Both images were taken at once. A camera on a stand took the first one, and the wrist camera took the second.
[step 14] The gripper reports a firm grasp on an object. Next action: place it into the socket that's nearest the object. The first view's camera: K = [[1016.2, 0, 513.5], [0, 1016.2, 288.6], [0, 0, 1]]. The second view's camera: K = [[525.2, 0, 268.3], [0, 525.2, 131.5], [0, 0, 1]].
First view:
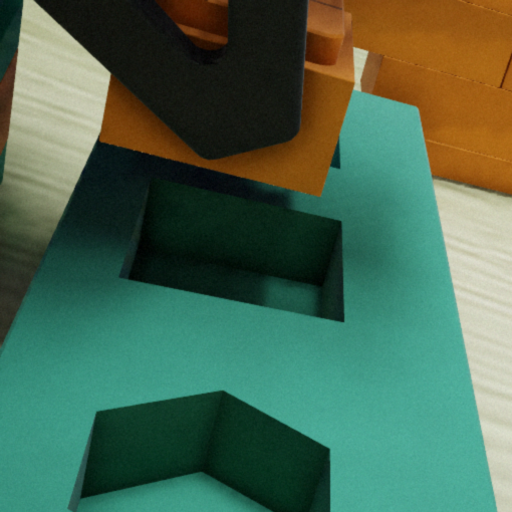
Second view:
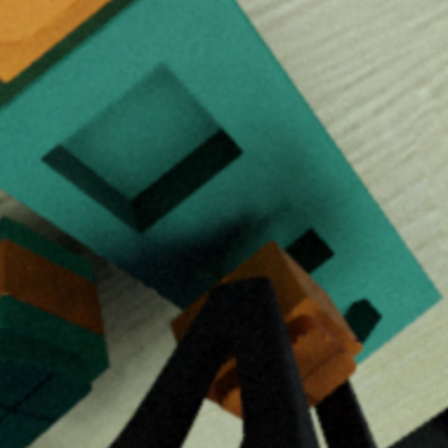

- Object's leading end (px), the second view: [253, 306]
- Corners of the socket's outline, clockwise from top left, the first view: [151, 177], [341, 220], [344, 322], [118, 277]
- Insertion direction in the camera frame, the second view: [-0.38, -0.49, 0.78]
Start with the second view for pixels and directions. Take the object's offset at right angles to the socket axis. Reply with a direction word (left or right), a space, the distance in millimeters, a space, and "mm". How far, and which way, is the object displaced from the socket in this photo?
left 8.8 mm
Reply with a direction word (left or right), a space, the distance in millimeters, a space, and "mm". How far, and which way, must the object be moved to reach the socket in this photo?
right 8.8 mm
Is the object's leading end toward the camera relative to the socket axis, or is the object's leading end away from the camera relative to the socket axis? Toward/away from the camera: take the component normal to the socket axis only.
Toward
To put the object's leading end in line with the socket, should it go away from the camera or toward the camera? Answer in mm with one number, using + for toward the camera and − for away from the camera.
-6.5
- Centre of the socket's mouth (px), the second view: [268, 263]
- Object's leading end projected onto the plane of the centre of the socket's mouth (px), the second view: [233, 264]
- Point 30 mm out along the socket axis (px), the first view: [285, 75]
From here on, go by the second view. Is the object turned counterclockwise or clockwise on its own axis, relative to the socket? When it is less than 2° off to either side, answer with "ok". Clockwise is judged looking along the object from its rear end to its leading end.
ok
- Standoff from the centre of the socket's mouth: 15.8 mm
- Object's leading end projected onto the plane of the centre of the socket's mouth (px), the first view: [203, 211]
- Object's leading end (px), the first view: [222, 126]
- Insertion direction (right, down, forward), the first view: [-0.33, 0.82, 0.46]
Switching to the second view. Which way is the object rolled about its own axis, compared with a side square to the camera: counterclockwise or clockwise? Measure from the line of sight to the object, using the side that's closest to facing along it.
Counterclockwise
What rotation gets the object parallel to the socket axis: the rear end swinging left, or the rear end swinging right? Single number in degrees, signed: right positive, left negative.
-1
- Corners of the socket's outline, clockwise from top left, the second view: [191, 273], [285, 198], [335, 254], [252, 319]
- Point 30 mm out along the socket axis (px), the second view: [313, 346]
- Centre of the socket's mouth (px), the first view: [242, 246]
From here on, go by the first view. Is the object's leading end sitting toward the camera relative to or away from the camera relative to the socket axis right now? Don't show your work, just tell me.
Away
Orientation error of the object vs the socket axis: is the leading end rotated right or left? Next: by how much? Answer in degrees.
Left, 1°
